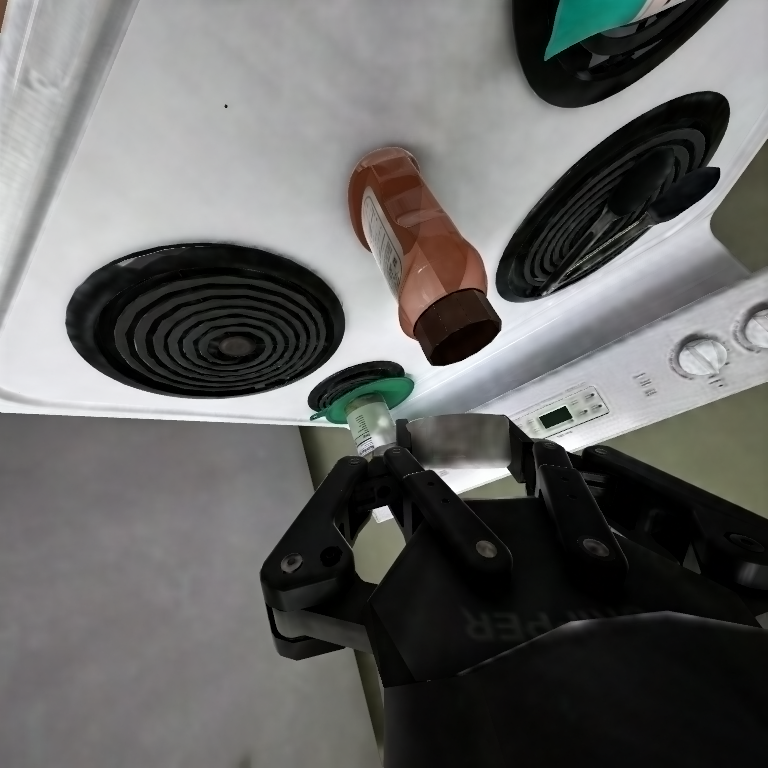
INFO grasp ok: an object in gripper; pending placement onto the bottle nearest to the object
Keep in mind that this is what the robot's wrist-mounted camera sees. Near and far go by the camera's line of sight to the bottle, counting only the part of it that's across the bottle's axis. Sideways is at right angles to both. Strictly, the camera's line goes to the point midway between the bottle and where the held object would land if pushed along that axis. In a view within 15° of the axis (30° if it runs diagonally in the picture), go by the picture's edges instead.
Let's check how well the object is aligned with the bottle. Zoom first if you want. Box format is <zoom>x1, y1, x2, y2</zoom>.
<zoom>290, 240, 570, 520</zoom>
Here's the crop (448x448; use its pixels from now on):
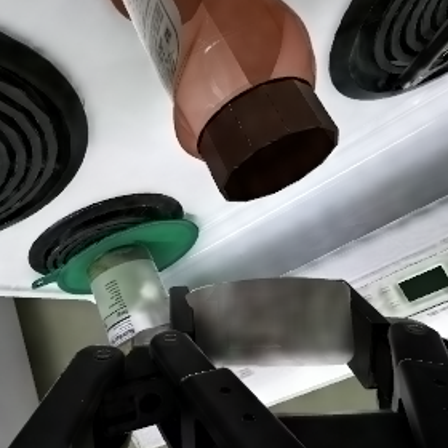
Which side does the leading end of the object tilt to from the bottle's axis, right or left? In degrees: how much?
right, 19 degrees
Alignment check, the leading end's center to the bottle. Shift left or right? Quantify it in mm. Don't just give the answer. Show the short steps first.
Leading end at (263, 293), bottle at (279, 167)
Gap along the axis ≈ 40.8 mm
Pushed straight on, it lands at (217, 195)
Its miss has a component of 67.4 px left
Scale that way ≈ 2.73 px/mm
Offset = 67.4 / 2.73 = 24.7 mm
Final answer: right, 24.7 mm
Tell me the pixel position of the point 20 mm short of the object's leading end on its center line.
(269, 353)
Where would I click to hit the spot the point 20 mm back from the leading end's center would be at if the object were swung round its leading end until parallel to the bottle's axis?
(290, 349)
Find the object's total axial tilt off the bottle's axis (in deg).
19 degrees
